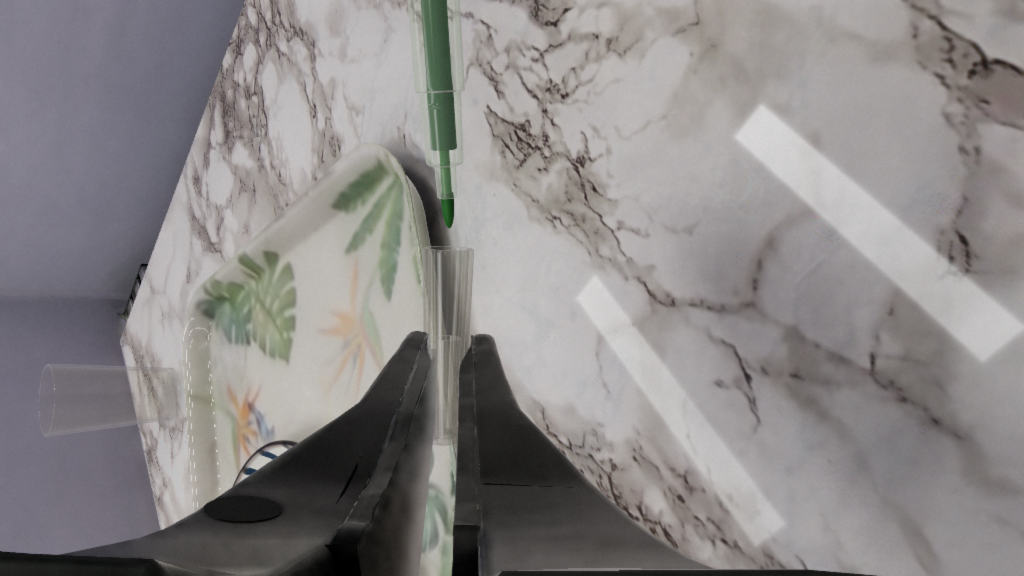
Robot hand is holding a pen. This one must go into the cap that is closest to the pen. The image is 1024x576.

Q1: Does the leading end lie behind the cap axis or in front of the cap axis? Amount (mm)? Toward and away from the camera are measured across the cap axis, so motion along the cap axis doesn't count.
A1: Can't tell exactly from this view: probably between 7.0 mm in front and 4.0 mm behind. A closer look or another angle would help.

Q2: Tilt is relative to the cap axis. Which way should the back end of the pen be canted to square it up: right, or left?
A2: It should be canted right.

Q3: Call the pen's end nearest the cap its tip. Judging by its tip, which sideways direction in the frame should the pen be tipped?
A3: Left

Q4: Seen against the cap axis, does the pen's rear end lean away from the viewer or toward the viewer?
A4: Toward

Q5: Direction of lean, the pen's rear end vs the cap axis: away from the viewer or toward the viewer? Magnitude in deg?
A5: Toward, 8°

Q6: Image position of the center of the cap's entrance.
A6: (448, 248)

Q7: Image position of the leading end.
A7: (449, 228)

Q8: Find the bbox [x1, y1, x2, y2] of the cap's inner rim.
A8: [427, 246, 469, 250]

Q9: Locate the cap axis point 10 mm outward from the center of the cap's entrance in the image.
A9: (450, 199)

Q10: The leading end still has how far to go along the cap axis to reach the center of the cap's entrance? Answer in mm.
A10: 4.2 mm

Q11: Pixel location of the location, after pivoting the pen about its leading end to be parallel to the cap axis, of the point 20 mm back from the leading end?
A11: (452, 128)

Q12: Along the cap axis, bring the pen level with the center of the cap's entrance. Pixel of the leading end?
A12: (448, 248)

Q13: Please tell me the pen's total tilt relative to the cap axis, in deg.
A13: 9°
